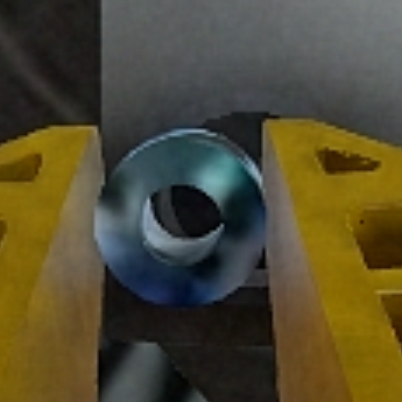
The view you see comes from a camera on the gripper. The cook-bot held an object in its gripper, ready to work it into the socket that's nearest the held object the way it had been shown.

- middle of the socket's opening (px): (249, 201)
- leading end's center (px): (189, 202)
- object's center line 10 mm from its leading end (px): (182, 219)
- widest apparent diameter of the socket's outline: 184 px
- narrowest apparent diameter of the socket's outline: 174 px
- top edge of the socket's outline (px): (250, 111)
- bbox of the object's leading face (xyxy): [114, 128, 265, 274]
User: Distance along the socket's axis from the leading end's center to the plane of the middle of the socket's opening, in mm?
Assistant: Unclear when looking along the axis: about 4 to 16 mm. A side view would settle it.
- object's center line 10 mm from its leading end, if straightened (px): (175, 223)
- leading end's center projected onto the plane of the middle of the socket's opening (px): (199, 187)
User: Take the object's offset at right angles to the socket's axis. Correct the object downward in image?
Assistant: Yes
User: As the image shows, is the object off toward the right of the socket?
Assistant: No
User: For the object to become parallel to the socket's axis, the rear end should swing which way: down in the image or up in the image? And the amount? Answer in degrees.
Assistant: down, 3°
